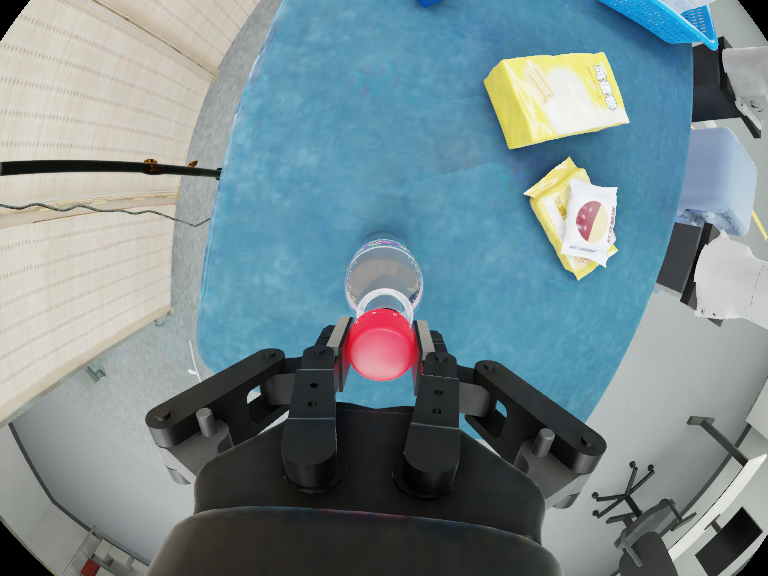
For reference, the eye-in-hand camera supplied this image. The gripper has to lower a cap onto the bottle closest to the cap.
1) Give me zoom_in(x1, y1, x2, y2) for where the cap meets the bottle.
zoom_in(340, 280, 440, 380)
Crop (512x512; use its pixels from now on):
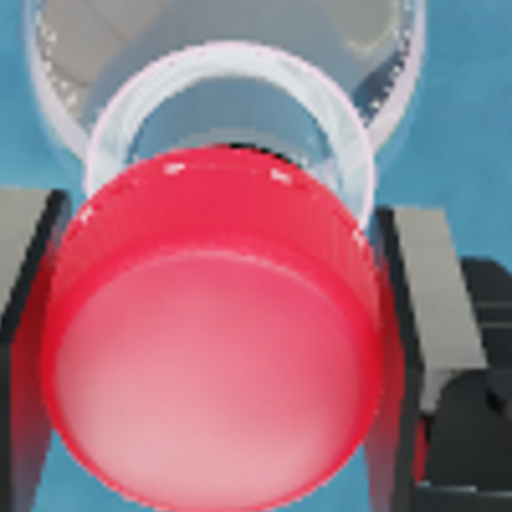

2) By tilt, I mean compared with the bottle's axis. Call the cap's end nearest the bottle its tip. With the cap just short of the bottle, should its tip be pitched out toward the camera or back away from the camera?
Back away from the camera

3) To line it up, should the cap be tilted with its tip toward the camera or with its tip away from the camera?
Tilt it 4° with its tip away from the camera.

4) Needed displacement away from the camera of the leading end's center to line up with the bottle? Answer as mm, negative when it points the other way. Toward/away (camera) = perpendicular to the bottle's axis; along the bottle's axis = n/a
1.6

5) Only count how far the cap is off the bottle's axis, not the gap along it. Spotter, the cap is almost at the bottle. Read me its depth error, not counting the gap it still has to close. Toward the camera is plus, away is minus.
+1.6 mm

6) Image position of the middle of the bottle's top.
(232, 240)

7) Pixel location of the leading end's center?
(215, 293)

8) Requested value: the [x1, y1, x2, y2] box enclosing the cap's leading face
[54, 146, 376, 426]

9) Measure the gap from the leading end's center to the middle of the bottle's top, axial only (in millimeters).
16.4

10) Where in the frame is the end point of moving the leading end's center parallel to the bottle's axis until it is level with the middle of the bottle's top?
(215, 226)
